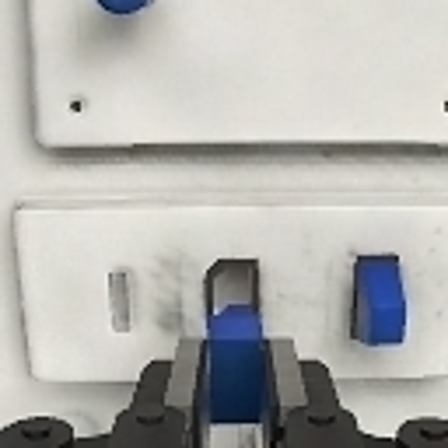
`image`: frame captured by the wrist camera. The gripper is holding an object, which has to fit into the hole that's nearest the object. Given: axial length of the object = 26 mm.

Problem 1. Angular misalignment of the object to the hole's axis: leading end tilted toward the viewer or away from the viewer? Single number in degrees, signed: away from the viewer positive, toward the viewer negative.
4

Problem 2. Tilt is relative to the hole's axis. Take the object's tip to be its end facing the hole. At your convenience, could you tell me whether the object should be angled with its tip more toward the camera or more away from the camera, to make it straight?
Toward

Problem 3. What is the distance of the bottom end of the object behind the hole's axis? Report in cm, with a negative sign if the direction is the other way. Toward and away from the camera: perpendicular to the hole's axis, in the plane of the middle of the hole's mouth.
0.54

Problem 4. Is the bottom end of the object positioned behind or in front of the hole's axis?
Behind

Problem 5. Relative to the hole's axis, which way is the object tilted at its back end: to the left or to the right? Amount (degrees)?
Right, 1°

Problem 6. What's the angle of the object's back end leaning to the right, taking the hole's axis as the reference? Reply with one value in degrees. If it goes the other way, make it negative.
1

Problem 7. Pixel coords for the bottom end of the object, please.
(233, 337)

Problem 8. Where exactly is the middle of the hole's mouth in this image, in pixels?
(231, 300)

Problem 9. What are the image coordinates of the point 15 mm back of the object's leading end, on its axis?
(234, 363)

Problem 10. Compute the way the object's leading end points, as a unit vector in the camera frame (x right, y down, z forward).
[-0.01, -0.30, 0.95]

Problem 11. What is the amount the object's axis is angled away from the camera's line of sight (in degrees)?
23°

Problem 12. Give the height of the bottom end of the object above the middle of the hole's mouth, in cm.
0.99 cm

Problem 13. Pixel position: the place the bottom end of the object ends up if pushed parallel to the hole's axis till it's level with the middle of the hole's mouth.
(232, 320)
